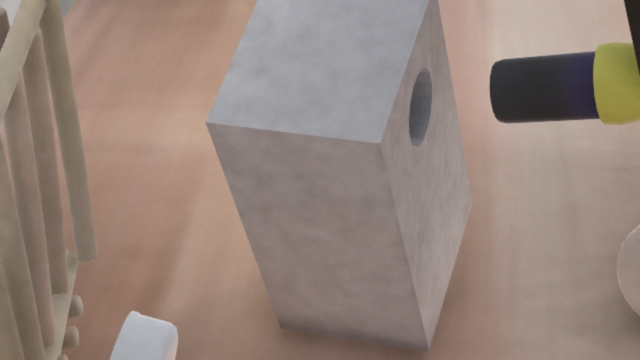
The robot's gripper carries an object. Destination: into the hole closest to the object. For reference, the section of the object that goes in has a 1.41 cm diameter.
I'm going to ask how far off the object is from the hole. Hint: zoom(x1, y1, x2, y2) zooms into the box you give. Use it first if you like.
zoom(320, 0, 640, 320)
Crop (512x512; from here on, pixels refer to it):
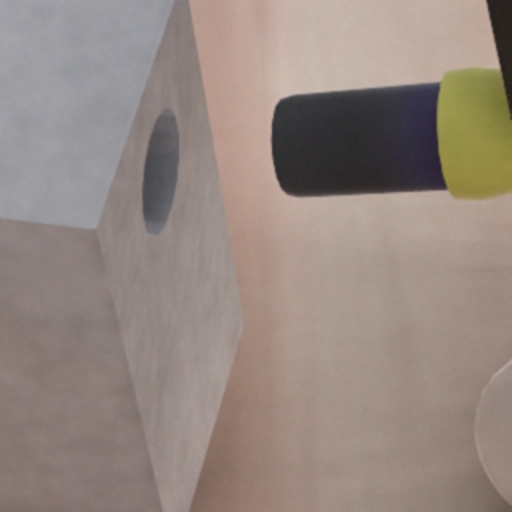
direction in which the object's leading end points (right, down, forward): [-0.91, 0.05, 0.41]
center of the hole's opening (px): [161, 172]
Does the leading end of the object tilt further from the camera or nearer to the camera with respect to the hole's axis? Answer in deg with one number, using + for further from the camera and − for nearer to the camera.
6
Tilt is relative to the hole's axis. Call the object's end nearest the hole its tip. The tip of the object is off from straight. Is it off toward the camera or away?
away
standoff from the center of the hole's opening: 17.7 mm
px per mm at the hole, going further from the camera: 1.9
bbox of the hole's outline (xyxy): [142, 108, 179, 236]
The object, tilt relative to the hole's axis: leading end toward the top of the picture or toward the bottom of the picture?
down
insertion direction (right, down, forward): [-0.94, -0.12, 0.31]
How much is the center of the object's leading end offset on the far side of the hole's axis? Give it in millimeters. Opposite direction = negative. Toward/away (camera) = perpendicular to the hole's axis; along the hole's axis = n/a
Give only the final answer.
-3.1
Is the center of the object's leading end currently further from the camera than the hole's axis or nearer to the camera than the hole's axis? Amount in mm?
3.1 mm nearer
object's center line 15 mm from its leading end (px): [395, 139]
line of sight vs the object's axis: 72°
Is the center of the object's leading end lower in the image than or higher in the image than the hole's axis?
higher
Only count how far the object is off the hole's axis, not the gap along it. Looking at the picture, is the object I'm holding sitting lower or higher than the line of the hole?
higher
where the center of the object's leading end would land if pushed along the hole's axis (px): [160, 133]
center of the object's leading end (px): [286, 146]
